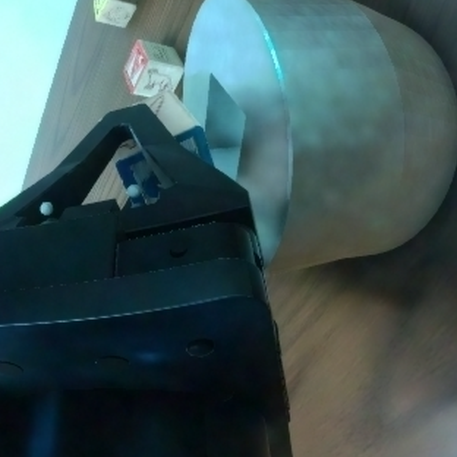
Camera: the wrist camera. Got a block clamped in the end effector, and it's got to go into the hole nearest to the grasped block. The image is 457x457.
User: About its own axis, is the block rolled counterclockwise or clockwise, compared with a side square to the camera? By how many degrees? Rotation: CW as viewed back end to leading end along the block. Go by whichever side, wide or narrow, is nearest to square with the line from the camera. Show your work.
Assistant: Across its leading end, its midline runs from [185, 104] to [206, 169]
Square to the camera, that would run from [179, 100] to [213, 176]
So it's rolled about 35° clockwise
Answer: 35 deg clockwise
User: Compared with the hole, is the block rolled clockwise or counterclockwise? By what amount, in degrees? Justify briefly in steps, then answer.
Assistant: Across its leading end, its midline runs from [185, 104] to [206, 169]
Matched to the hole, that would run from [186, 104] to [205, 168]
So it's rolled about 2° counterclockwise
Answer: 2 deg counterclockwise
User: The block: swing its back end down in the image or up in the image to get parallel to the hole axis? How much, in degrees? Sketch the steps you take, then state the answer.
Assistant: Leading end at [196, 138]
20 mm back along its center line: [145, 161]
If it were straight, that would be at [141, 143]
The difference has a component of 19.2 px down in the image
At about 2.87 px/mm, that's 19.2 / 2.87 = 6.7 mm
Its back end leans asin(6.7 / 20) = 20° that way, so its leading end points up in the image
Answer: 20 deg up
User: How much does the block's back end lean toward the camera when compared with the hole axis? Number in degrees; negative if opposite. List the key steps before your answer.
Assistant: If it were straight, the block would be seen about 73° from end-on
It's seen about 80° from end-on
Its back end leans 80 - 73 = 7° away from the camera, so its leading end points toward the camera
Answer: -7
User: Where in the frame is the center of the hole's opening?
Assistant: [221, 135]
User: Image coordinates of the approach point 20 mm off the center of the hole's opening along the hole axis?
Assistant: [167, 140]
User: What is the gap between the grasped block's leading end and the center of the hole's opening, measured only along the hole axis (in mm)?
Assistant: 9.5
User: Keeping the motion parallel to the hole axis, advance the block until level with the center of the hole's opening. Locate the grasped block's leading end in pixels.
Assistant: [221, 136]
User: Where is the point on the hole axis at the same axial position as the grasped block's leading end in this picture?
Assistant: [196, 138]
